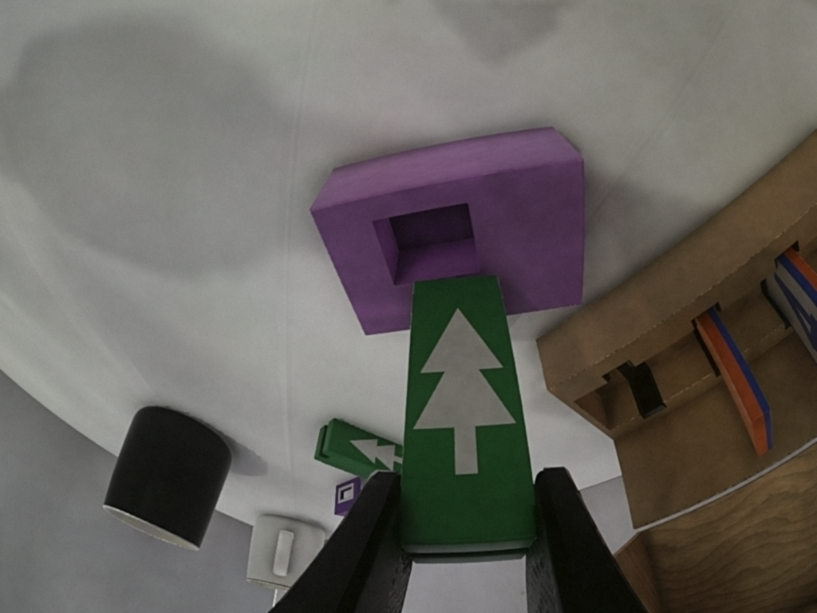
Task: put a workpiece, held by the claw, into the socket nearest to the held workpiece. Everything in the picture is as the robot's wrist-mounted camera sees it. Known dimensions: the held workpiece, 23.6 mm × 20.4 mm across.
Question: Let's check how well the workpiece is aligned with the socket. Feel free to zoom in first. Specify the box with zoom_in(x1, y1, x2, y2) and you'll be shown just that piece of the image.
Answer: zoom_in(190, 143, 660, 613)
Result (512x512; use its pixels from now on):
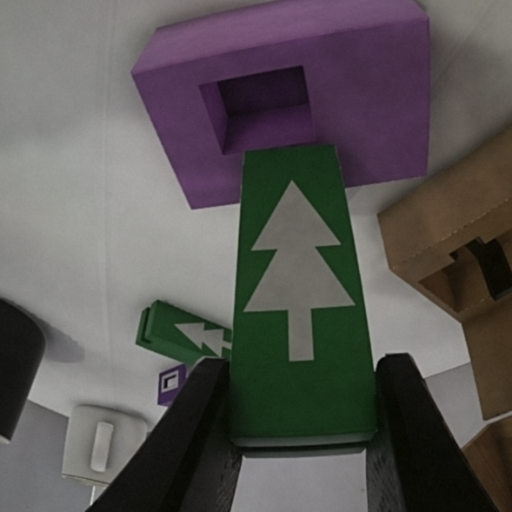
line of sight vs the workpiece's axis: 42°
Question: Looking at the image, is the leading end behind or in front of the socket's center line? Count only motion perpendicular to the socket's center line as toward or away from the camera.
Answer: behind
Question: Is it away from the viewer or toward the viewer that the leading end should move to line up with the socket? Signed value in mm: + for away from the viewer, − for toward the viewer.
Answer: -16
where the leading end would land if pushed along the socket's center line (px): (290, 160)
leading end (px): (291, 175)
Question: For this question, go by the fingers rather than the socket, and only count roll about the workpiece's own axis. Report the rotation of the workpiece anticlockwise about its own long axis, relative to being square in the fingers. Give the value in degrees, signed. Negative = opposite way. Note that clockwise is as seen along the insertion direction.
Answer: -1
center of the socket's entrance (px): (259, 113)
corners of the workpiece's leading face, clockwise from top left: (243, 148), (335, 142), (334, 198), (252, 204)
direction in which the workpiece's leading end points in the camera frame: [0.05, -0.67, 0.74]
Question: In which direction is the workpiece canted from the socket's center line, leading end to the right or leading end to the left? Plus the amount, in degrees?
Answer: left, 1°
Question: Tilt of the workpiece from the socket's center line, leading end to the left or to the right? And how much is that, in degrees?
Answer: left, 1°
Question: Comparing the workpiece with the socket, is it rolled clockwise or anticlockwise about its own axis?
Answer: clockwise
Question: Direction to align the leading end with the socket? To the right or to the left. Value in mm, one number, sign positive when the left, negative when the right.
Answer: 8
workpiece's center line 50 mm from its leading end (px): (300, 348)
